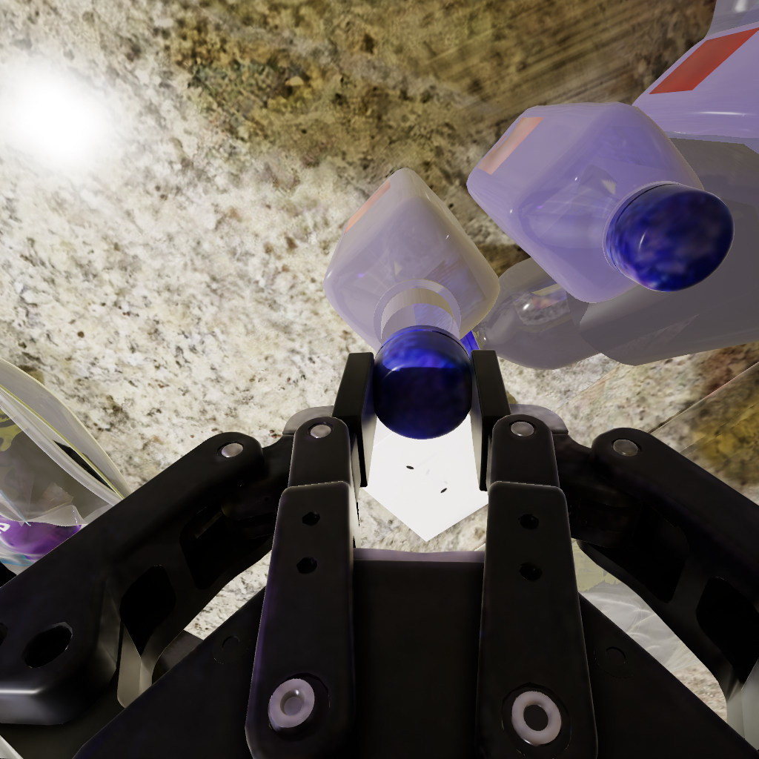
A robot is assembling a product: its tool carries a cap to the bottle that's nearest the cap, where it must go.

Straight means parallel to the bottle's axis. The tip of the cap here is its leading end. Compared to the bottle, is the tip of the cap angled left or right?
Right.
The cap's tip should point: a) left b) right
a
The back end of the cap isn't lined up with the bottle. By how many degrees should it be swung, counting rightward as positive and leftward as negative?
+5°
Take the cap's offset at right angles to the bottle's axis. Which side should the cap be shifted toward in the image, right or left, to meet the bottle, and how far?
Right, 1 mm
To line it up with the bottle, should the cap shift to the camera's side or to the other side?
the camera's side
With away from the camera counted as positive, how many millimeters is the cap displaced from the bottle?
5 mm
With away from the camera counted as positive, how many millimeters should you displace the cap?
-5 mm
